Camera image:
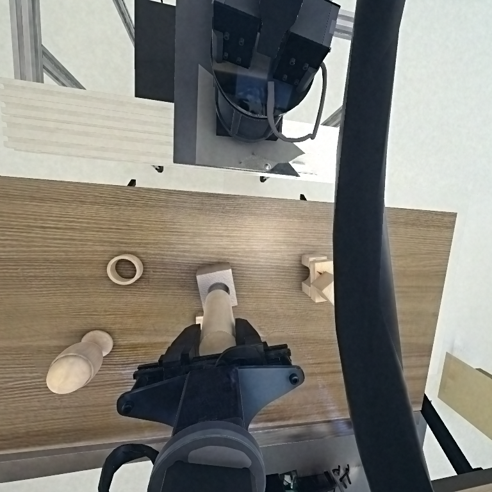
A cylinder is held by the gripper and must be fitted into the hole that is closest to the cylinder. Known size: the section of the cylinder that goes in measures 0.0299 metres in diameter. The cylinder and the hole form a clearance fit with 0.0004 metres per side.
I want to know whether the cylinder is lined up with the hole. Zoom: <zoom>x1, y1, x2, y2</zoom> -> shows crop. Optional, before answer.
<zoom>160, 230, 280, 350</zoom>
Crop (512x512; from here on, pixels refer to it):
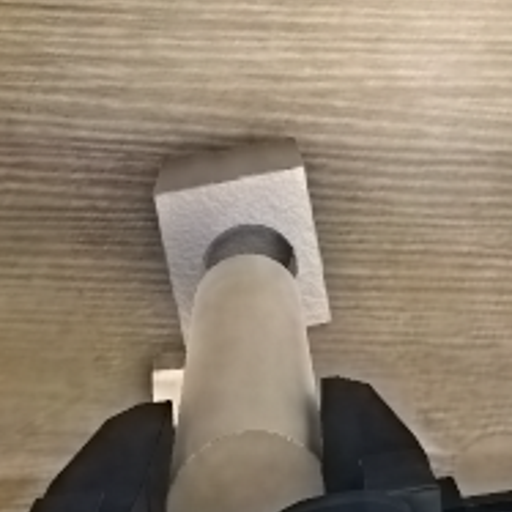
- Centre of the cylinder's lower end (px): (247, 304)
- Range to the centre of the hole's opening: 28.6 cm
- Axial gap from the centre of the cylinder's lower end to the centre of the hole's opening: 33.4 mm
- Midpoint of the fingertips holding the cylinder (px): (249, 441)
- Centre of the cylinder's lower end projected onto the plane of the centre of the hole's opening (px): (245, 263)
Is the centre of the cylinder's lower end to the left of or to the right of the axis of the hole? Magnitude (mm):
1.2 mm left
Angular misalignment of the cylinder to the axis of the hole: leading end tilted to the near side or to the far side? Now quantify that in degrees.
0°
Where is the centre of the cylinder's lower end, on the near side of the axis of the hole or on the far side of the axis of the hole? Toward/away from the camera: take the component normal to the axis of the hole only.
Near side
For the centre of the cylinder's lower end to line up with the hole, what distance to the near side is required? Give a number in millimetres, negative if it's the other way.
-2.4
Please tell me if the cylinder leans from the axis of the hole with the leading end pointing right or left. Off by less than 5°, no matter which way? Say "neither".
neither
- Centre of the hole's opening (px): (249, 270)
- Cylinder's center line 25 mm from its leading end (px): (247, 344)
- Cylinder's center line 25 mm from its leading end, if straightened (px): (250, 344)
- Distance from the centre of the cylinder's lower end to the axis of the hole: 2.7 mm
